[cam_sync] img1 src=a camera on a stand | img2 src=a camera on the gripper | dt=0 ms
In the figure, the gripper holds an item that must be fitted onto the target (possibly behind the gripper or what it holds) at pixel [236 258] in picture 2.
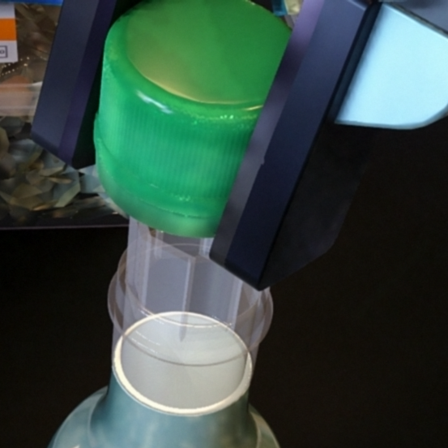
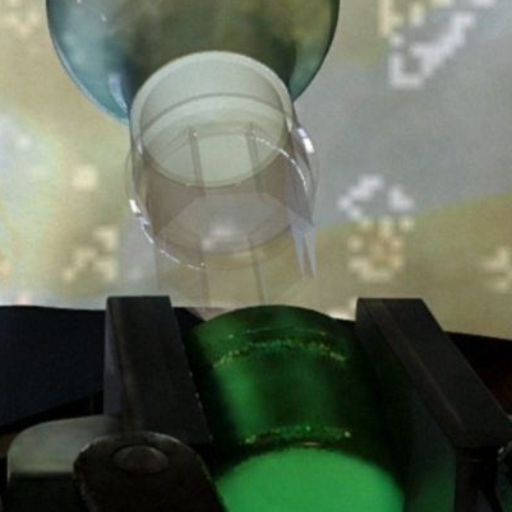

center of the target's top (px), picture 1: (203, 215)
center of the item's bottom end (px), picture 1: (192, 169)
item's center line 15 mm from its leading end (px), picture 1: (206, 78)
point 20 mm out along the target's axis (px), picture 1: (218, 100)
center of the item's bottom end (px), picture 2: (261, 382)
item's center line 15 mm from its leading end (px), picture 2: (286, 485)
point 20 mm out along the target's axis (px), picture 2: (254, 371)
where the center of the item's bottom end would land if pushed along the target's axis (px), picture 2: (248, 305)
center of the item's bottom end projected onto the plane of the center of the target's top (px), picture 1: (183, 247)

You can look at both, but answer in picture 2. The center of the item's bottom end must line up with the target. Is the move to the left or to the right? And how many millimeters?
left, 1 mm

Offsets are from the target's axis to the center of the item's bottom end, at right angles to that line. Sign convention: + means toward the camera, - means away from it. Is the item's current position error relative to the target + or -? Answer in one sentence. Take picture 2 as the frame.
The error is -.

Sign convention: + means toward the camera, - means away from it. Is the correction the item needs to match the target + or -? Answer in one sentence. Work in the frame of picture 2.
The correction is +.

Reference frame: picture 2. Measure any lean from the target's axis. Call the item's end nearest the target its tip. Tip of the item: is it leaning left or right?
Left.

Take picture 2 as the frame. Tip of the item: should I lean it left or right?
Right.

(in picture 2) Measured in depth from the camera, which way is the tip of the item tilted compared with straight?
Toward the camera

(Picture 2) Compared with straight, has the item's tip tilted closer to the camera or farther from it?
Closer to the camera.
